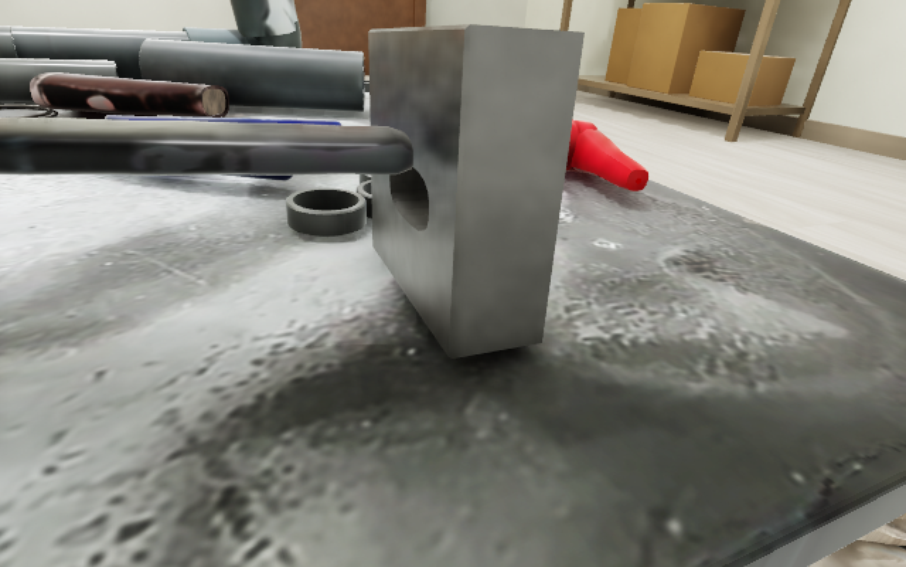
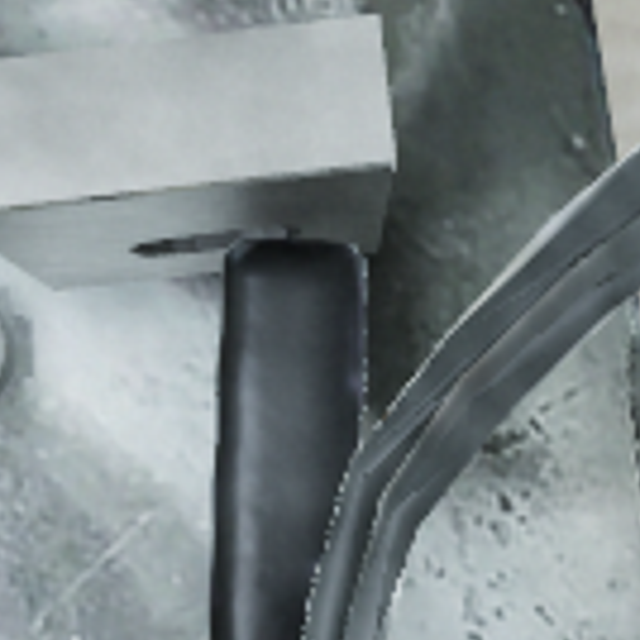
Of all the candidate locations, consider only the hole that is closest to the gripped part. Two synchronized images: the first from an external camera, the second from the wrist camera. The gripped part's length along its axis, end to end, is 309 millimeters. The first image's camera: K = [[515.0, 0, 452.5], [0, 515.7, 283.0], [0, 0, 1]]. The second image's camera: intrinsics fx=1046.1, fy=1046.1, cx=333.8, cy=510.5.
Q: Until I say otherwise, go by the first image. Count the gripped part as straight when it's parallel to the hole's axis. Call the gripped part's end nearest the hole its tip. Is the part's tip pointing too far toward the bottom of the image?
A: Yes
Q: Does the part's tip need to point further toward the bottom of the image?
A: No
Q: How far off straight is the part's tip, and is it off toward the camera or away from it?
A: 8.6°, toward the camera
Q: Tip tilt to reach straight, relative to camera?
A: 8.6° away from the camera.
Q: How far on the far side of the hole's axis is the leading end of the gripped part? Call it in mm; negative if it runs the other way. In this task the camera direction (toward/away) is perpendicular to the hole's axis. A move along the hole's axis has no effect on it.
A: -14.1
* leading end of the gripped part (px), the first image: (408, 149)
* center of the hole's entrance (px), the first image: (407, 192)
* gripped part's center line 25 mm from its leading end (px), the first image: (246, 147)
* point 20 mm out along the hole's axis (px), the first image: (300, 198)
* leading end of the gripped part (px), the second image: (295, 239)
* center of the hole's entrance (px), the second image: (216, 241)
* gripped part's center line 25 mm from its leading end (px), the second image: (289, 418)
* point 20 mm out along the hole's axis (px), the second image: (232, 374)
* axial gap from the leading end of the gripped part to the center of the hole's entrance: 3.5 mm
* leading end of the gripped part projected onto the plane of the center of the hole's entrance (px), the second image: (292, 214)
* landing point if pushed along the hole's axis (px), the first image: (428, 148)
